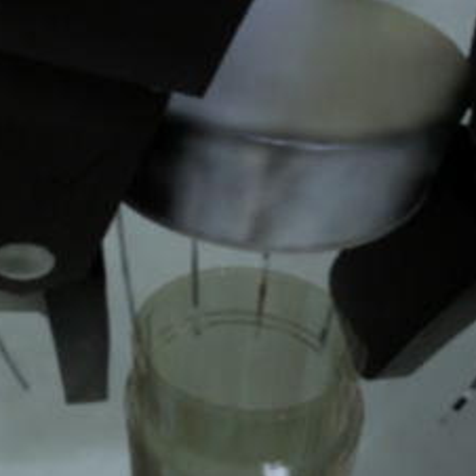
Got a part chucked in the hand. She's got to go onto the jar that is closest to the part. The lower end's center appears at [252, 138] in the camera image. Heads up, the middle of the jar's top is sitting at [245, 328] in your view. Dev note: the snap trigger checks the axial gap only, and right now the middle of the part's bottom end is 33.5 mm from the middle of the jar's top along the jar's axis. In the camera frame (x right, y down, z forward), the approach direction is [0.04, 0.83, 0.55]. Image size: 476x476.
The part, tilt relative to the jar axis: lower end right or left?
Left
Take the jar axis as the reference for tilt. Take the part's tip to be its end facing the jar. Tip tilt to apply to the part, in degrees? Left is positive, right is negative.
-6.8°
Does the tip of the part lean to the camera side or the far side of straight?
It leans to the far side, by 11.5°.
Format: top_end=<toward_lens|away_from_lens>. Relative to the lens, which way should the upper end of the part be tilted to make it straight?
top_end=away_from_lens
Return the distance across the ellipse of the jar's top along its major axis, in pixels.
234 px
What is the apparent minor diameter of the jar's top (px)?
151 px
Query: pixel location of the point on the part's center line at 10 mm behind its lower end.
[267, 66]
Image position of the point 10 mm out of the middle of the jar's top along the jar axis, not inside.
[248, 280]
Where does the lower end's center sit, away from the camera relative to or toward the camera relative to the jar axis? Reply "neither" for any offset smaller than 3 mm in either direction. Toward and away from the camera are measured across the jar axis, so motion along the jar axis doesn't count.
neither
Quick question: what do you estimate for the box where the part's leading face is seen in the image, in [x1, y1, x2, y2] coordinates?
[83, 62, 428, 257]
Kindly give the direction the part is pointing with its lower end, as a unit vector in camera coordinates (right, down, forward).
[-0.04, 0.69, 0.72]
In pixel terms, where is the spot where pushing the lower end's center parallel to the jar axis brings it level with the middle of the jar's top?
[239, 331]
